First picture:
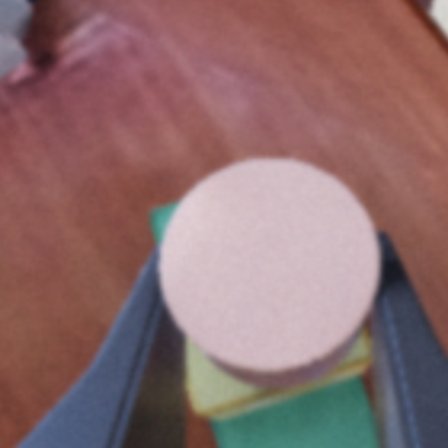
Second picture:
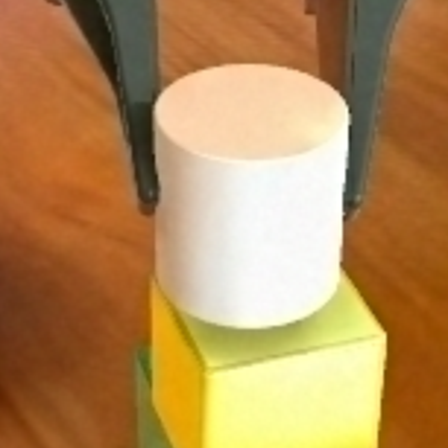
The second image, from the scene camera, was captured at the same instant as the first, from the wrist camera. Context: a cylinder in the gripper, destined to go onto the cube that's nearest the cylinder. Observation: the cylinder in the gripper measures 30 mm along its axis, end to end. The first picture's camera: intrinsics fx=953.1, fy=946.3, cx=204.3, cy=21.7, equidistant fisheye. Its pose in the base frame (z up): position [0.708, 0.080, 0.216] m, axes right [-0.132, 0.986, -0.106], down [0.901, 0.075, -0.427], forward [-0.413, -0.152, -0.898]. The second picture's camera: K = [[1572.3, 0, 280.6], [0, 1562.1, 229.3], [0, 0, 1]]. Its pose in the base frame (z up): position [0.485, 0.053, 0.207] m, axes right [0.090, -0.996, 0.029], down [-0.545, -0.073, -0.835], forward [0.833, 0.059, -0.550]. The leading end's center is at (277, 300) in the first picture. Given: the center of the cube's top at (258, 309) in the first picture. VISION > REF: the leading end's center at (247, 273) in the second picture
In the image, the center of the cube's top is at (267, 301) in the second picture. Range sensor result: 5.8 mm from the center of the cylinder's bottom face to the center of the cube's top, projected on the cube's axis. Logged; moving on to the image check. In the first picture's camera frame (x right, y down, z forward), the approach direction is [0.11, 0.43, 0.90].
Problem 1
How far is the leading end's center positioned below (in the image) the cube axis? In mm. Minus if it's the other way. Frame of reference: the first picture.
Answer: -0.5
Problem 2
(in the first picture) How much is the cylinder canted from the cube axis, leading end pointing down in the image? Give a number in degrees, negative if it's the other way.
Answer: +1.3
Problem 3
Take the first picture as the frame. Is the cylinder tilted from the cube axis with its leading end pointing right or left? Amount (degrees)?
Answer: 0.0°
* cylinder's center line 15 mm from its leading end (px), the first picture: (273, 283)
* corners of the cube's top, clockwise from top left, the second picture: (147, 268), (323, 236), (393, 335), (203, 375)
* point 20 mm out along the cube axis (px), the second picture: (270, 195)
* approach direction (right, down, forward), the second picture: [-0.03, 0.83, 0.55]
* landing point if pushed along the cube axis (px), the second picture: (247, 303)
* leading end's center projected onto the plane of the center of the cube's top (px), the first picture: (278, 305)
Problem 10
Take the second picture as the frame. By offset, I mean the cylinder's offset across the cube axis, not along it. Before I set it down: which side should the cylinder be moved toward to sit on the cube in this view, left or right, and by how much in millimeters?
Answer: Right, 3.2 millimeters
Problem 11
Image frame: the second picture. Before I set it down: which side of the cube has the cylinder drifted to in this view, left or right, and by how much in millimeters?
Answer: Left, 3.2 millimeters
